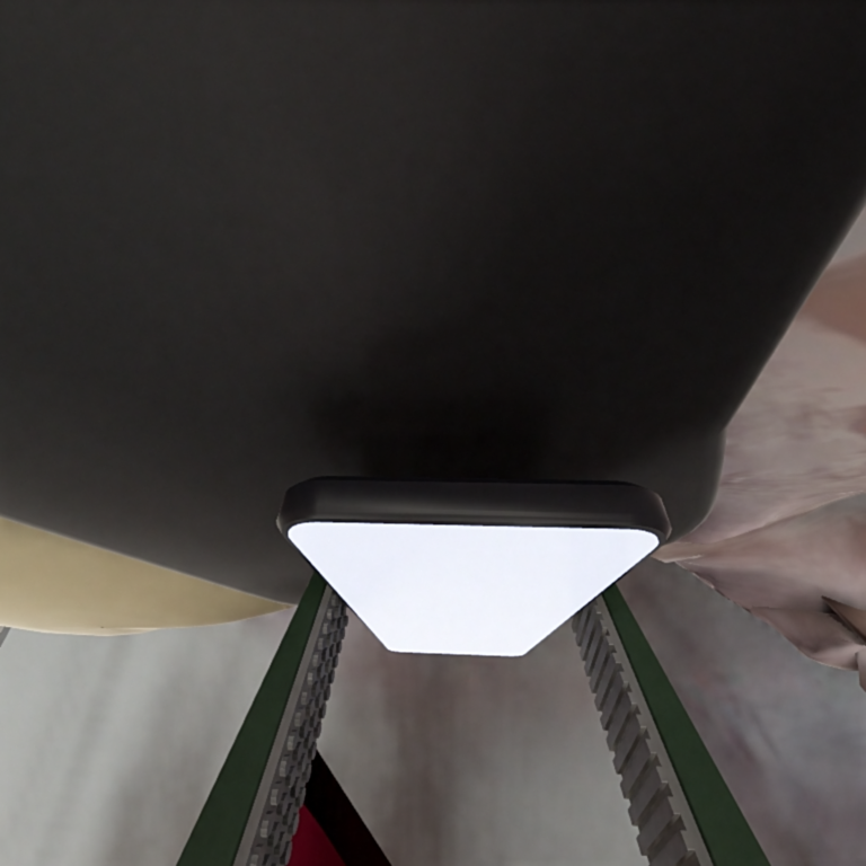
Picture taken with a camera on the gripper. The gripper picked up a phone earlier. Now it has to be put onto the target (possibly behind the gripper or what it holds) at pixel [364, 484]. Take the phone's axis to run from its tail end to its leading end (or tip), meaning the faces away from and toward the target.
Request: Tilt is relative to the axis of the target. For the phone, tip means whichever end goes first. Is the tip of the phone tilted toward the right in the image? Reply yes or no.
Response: yes
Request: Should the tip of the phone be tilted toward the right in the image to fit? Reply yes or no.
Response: no
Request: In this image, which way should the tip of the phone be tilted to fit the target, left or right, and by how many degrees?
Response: Left, 3 degrees
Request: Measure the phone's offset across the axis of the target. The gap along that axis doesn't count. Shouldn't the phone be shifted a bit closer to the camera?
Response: Yes
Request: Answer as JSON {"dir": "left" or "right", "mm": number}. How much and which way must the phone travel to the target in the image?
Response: {"dir": "left", "mm": 34.7}
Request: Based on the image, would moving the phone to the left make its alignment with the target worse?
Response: No
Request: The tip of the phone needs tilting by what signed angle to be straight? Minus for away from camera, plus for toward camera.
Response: -2°
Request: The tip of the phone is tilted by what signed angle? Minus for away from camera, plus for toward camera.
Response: +2°
